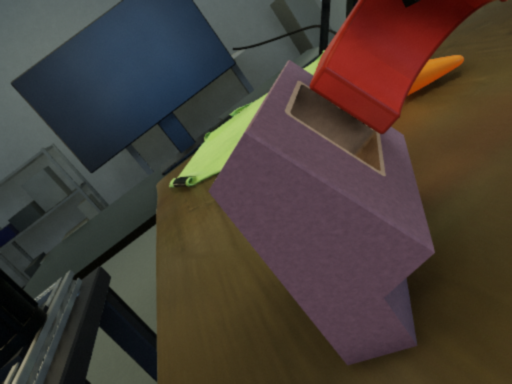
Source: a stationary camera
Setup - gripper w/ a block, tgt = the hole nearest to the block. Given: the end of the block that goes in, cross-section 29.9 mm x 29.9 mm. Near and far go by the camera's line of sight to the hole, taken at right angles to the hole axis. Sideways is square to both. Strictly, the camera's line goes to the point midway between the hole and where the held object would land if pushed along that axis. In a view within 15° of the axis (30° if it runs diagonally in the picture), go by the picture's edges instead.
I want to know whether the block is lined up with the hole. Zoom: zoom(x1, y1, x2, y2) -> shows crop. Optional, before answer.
zoom(260, 0, 500, 240)
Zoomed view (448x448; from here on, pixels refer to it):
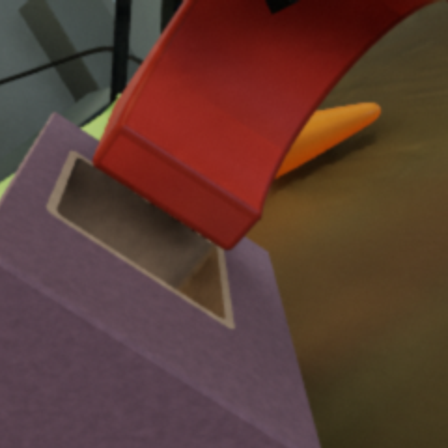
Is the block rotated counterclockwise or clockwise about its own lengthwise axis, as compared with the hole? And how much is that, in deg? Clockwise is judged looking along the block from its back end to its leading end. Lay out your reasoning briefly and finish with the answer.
Across its leading end, its midline runs from (101, 134) to (231, 218)
Matched to the hole, that would run from (101, 133) to (231, 218)
So it's rolled about 1° counterclockwise
Final answer: Counterclockwise, 1 degree
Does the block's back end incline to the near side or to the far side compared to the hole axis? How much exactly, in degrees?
Near side, 9 degrees
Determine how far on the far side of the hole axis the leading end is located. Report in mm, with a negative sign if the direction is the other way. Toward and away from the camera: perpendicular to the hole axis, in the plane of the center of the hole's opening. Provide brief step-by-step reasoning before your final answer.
Leading end at (166, 176), hole at (145, 231)
Gap along the axis ≈ 7.9 mm
Pushed straight in, it lands at (142, 209)
Its miss has a component of 16.0 px to the far side
Scale that way ≈ 1.57 px/mm
Offset = 16.0 / 1.57 = 10.2 mm
Final answer: 10.2
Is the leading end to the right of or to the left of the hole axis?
Left
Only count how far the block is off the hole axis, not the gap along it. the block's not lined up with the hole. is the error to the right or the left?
to the left
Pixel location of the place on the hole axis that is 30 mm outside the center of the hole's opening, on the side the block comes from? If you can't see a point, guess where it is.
(253, 88)
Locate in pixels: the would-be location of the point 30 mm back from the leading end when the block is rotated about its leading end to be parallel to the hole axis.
(273, 32)
